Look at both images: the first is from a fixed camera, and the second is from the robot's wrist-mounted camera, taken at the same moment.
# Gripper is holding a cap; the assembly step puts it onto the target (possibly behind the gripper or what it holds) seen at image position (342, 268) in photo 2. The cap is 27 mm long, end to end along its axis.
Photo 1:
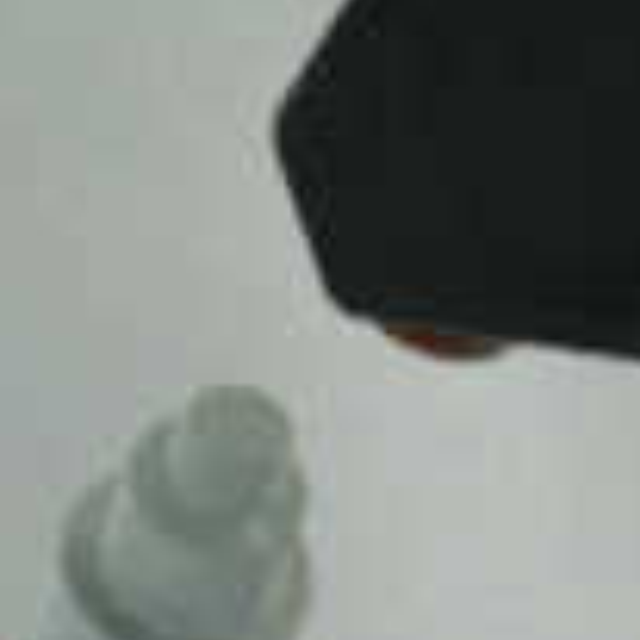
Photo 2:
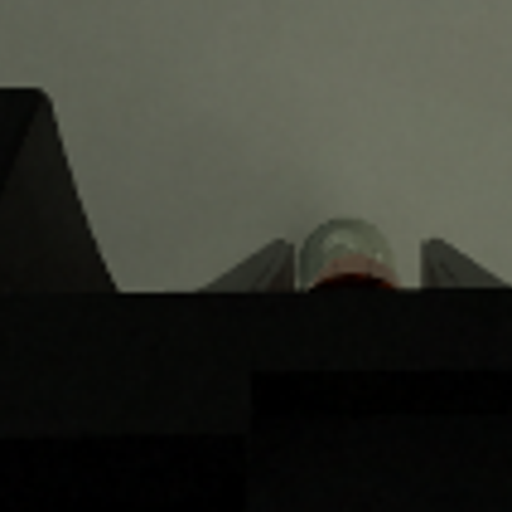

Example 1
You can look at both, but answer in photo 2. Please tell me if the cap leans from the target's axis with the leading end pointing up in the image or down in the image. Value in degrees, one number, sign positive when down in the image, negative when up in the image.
-15

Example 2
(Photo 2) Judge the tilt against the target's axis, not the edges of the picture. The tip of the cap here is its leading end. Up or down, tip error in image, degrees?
Up 15°

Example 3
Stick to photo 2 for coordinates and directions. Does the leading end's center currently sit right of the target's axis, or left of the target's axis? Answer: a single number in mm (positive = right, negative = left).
3

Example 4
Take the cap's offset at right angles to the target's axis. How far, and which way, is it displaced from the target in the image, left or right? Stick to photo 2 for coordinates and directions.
3 mm right

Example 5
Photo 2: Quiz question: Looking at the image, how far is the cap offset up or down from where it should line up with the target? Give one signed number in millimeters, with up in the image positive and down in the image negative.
-6 mm
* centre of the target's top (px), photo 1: (243, 423)
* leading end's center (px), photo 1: (436, 250)
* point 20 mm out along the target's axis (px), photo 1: (330, 202)
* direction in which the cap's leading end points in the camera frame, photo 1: [-0.52, 0.52, 0.67]
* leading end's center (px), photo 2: (358, 310)
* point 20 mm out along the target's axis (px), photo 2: (340, 261)
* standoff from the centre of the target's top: 19 mm
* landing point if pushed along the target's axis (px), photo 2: (358, 312)
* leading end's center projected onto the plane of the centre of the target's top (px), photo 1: (347, 451)
